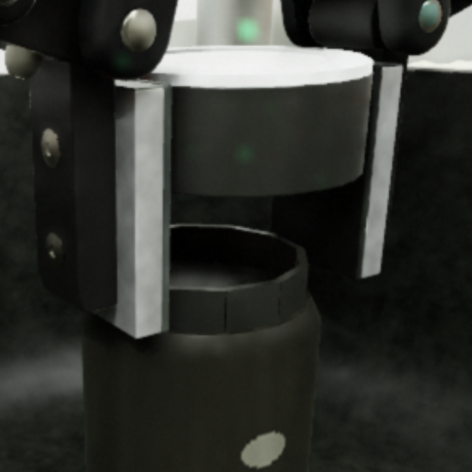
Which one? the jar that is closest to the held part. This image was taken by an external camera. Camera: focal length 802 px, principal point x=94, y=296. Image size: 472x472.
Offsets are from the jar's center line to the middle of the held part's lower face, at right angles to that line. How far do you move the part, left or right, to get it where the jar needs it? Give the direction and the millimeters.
4.2 mm left

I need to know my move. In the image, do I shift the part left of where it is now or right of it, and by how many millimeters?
Left of it, 4.2 mm

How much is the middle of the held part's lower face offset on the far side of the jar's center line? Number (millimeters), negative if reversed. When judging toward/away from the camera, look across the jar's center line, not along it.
+1.1

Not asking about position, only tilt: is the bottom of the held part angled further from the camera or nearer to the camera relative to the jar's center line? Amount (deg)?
0°

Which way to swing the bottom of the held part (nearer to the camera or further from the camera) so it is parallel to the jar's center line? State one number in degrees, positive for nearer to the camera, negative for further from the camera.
0

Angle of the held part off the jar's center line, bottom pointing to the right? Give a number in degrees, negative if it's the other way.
0
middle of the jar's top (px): x=200, y=253
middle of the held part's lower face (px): x=229, y=165
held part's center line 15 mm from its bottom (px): x=233, y=69
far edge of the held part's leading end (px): x=228, y=140
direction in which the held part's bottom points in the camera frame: [0.02, 0.93, 0.37]
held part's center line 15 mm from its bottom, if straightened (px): x=233, y=69
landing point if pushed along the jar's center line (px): x=226, y=251
